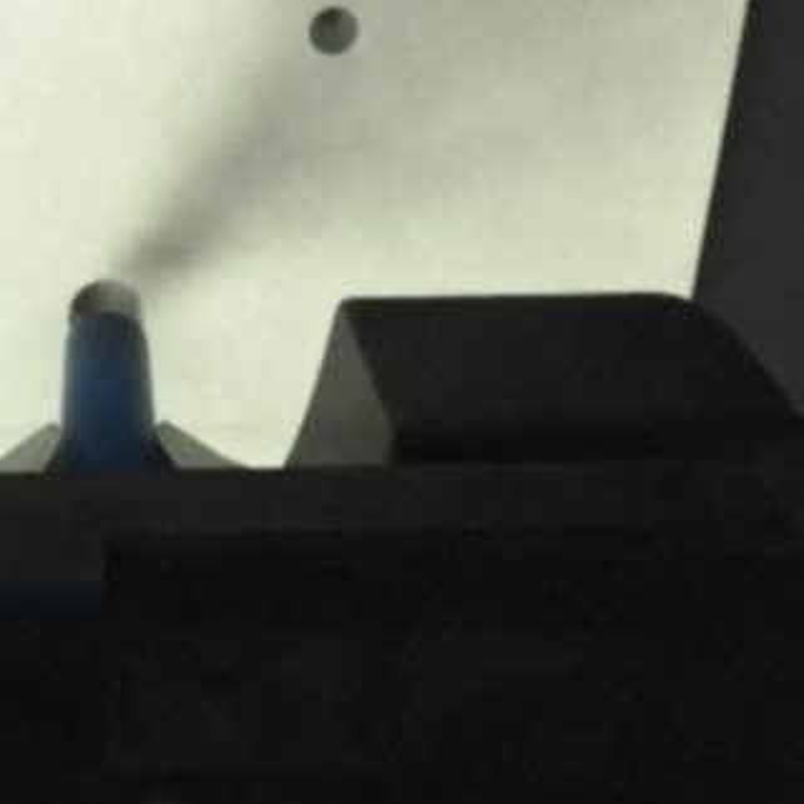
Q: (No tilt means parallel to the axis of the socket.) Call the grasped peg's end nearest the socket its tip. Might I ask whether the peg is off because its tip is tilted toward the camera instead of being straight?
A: Yes

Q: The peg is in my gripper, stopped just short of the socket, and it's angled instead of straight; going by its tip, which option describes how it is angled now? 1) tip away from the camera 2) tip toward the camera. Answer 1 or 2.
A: 2

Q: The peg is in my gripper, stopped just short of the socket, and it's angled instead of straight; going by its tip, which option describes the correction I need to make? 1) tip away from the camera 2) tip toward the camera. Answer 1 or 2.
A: 1

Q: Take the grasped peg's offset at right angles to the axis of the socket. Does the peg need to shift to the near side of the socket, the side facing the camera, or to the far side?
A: far

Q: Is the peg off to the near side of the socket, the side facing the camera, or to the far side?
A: near

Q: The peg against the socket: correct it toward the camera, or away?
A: away
